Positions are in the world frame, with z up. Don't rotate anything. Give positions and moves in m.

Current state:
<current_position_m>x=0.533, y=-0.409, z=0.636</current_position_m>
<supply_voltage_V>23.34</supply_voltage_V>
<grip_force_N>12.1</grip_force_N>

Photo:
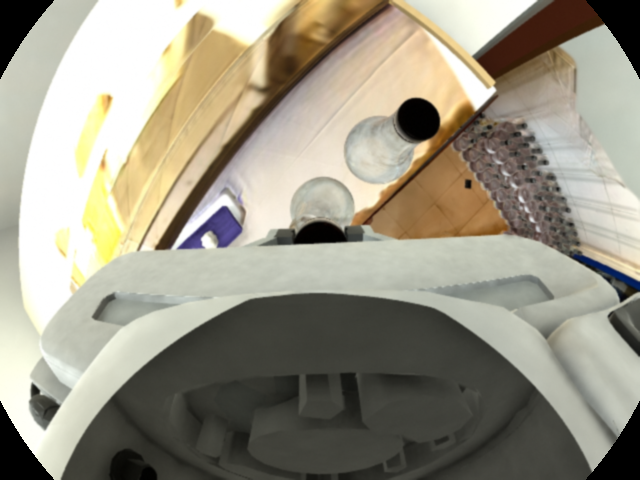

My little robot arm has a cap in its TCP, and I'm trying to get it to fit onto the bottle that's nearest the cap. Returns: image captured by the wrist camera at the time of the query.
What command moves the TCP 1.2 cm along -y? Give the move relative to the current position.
x=0.000, y=-0.012, z=0.000
